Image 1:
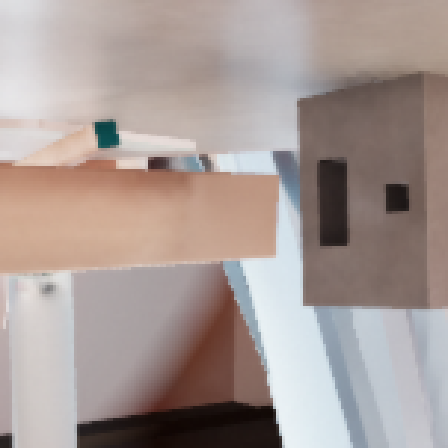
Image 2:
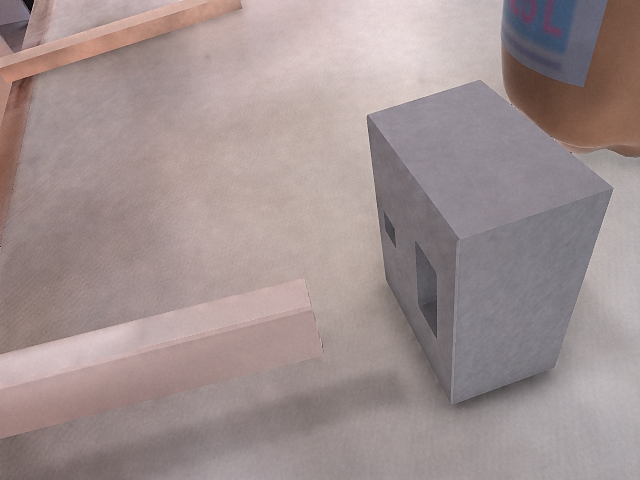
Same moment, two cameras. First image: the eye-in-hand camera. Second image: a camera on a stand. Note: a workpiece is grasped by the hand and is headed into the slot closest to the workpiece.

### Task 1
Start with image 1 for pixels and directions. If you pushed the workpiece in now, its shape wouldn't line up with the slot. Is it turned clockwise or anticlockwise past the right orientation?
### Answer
It's turned clockwise past it.
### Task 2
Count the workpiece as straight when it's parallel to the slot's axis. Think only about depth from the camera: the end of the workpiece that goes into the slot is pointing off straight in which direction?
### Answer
Away from the camera
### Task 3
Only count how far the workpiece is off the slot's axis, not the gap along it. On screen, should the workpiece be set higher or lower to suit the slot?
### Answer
higher
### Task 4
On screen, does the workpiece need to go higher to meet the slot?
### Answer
Yes
